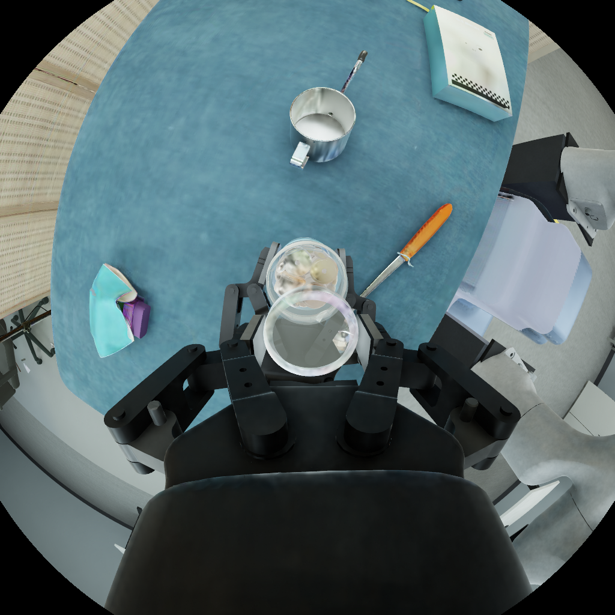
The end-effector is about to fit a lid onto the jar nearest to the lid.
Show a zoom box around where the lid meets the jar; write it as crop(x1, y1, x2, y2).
crop(170, 160, 430, 420)
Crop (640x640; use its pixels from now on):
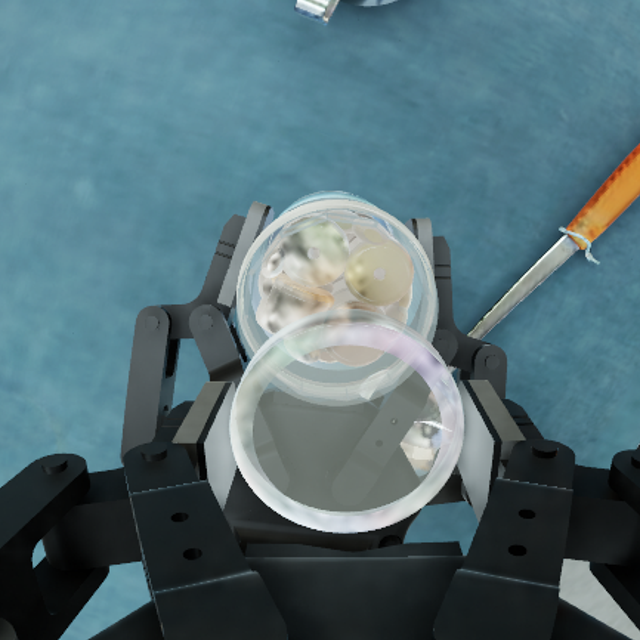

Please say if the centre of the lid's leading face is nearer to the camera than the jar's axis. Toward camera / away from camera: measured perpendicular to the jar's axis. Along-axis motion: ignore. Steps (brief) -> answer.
Leading end at [346, 417], jar at [340, 311]
Gap along the axis ≈ 11.7 mm
Pushed straight on, it lands at [345, 400]
Its miss has a component of 88.8 px further from the camera
Scale that way ≈ 3.66 px/mm
Offset = 88.8 / 3.66 = 24.3 mm
Answer: No
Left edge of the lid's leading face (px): [236, 425]
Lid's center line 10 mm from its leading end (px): [348, 435]
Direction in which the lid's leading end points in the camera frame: [-0.01, -0.32, 0.95]
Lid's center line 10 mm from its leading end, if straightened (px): [348, 435]
